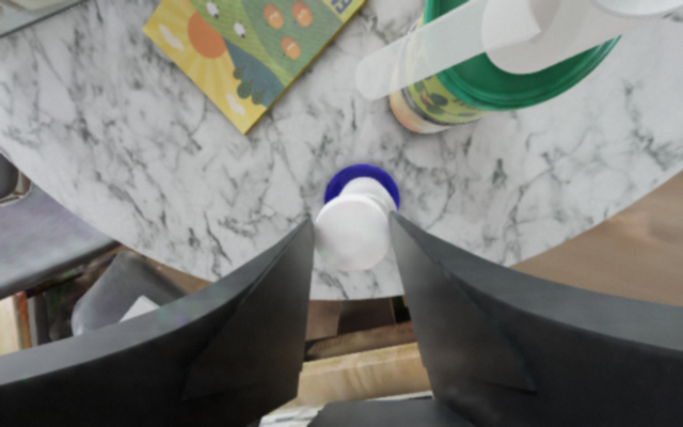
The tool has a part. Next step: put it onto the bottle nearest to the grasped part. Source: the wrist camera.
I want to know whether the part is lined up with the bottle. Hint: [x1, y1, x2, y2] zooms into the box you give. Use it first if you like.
[290, 140, 440, 290]
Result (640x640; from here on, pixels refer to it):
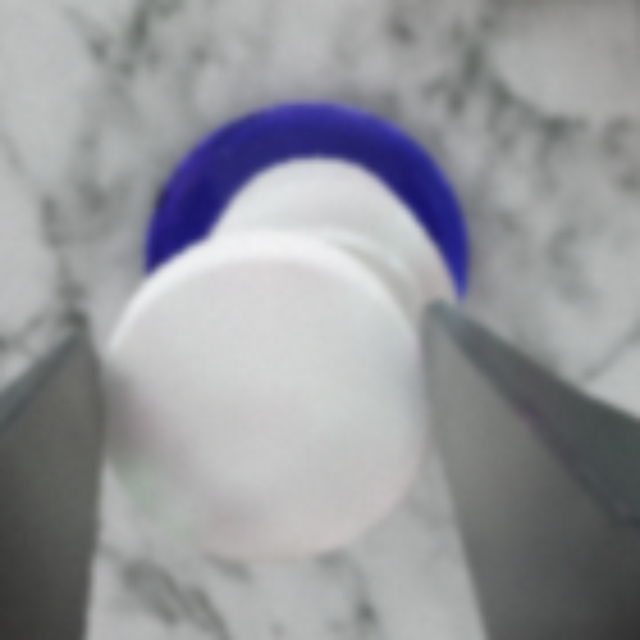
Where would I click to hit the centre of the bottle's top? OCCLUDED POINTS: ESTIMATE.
(318, 358)
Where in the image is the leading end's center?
(263, 379)
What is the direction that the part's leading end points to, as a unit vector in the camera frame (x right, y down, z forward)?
[0.02, -0.31, 0.95]
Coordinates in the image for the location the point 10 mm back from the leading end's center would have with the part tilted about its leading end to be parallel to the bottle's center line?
(260, 401)
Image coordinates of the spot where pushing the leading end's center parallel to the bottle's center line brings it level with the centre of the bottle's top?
(268, 348)
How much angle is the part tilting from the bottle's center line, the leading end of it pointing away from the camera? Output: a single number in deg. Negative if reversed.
-3.6
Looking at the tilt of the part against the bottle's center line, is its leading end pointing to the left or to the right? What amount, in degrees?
Left, 3.8°
